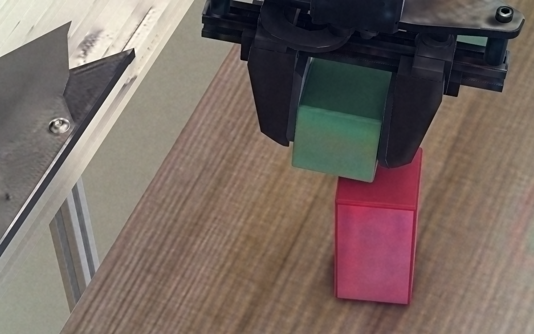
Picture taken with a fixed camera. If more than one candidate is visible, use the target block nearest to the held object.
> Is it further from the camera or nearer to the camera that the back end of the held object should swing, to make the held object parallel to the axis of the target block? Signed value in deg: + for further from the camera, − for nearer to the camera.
-5
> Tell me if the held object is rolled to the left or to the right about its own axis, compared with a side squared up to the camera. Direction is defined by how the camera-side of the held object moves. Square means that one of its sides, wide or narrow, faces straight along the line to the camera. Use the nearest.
left
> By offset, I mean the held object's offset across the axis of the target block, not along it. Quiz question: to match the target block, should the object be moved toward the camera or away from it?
Toward it
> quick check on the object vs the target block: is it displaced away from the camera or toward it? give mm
away from the camera, 5 mm
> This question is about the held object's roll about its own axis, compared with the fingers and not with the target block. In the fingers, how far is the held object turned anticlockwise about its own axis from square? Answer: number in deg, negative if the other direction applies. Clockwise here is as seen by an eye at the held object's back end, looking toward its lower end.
-1
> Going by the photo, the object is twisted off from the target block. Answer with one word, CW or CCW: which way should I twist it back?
CCW
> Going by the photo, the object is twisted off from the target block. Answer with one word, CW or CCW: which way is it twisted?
CW
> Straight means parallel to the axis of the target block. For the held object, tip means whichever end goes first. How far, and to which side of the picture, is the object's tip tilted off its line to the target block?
5° to the left
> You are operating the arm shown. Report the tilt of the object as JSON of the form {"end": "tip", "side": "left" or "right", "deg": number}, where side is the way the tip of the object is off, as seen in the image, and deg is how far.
{"end": "tip", "side": "left", "deg": 5}
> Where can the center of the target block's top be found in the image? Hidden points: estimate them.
(379, 173)
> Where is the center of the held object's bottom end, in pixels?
(339, 147)
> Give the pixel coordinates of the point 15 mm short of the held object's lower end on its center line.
(343, 117)
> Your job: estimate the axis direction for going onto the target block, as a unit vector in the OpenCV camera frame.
[0.03, 0.63, 0.77]
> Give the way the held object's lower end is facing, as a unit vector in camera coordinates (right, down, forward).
[-0.06, 0.69, 0.72]
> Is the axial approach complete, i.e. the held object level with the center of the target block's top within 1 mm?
no
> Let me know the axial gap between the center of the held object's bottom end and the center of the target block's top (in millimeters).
8
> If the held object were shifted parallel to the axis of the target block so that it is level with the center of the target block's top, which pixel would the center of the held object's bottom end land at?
(339, 161)
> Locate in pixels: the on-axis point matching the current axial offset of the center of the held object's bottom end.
(379, 158)
